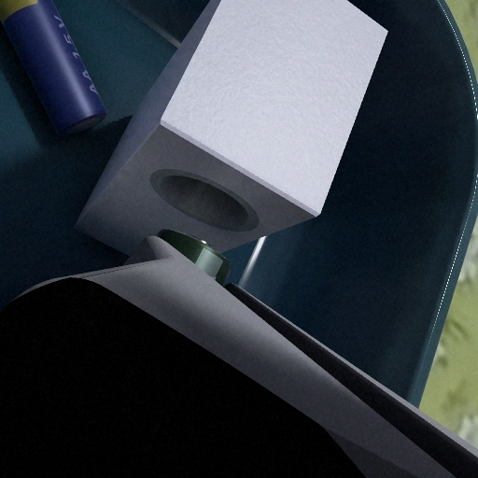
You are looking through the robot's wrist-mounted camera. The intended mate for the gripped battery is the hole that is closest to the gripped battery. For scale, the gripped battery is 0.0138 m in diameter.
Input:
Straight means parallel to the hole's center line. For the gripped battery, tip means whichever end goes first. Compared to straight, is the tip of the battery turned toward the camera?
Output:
Yes

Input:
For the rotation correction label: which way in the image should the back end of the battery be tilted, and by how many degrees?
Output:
Right, 4°

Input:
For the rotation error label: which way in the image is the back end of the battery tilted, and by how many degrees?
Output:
Left, 4°

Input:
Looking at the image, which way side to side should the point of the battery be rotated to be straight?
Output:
Left

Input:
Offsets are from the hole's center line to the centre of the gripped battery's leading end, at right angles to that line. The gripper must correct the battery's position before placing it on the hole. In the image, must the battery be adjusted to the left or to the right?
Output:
To the left
